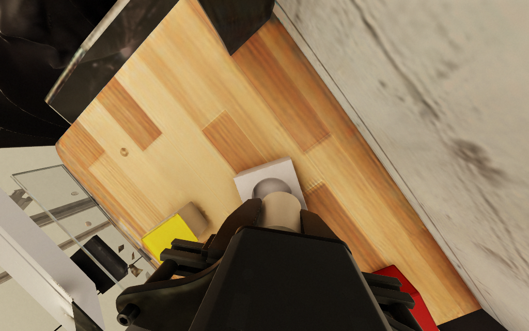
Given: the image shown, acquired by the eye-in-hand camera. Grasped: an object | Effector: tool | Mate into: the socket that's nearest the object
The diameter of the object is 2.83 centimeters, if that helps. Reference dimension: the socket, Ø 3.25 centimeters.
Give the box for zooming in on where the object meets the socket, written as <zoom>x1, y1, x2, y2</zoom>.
<zoom>230, 160, 330, 260</zoom>
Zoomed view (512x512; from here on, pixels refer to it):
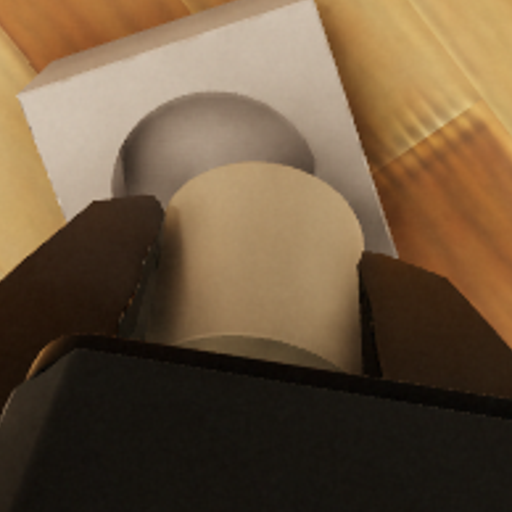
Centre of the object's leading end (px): (260, 240)
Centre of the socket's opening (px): (215, 192)
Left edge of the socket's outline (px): (111, 186)
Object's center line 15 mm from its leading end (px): (254, 324)
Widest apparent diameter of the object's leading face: 203 px
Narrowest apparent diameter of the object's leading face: 152 px
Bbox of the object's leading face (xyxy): [161, 159, 363, 313]
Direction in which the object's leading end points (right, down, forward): [0.14, -0.47, 0.87]
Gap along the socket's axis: 12.0 mm
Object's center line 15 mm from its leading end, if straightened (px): (261, 294)
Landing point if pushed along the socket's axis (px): (259, 206)
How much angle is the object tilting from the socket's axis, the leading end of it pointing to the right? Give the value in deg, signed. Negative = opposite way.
3
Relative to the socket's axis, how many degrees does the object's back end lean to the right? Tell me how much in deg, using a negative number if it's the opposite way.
-3
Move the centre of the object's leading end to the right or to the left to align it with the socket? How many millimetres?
Left, 6.9 mm
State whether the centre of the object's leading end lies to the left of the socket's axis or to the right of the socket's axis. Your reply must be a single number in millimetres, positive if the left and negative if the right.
-6.9
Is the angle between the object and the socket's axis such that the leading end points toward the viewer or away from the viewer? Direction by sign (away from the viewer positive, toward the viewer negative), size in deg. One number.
-18
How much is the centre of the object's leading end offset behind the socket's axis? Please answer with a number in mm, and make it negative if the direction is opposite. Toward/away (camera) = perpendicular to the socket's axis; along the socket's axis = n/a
1.9
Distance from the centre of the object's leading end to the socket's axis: 7.2 mm
